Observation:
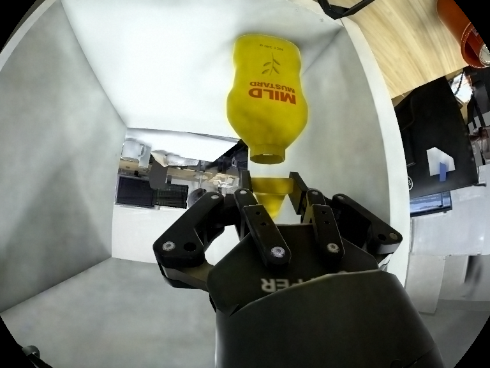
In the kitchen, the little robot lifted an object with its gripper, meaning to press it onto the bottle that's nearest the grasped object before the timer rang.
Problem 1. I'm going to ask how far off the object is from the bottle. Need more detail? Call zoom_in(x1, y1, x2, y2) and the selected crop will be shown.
zoom_in(210, 130, 320, 240)
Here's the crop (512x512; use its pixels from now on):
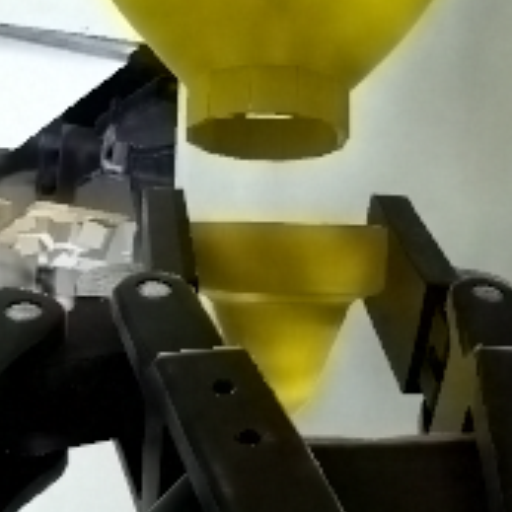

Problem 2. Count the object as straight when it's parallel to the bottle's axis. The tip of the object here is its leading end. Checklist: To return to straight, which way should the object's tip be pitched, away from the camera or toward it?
The tip should be pitched 11° away from the camera.

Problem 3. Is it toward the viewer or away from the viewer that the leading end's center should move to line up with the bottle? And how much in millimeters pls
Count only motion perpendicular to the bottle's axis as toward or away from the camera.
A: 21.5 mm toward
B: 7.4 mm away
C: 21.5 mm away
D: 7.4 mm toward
B

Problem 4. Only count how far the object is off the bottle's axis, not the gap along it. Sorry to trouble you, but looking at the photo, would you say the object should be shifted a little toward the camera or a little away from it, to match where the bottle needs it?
away
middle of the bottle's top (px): (266, 139)
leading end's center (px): (282, 224)
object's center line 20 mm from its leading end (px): (279, 334)
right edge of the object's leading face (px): (386, 227)
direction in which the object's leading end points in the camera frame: [0.03, -1.00, -0.01]

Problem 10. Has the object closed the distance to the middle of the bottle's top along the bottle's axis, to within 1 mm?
no
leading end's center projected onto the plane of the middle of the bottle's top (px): (283, 127)
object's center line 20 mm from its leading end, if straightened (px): (279, 334)
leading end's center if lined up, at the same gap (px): (264, 232)
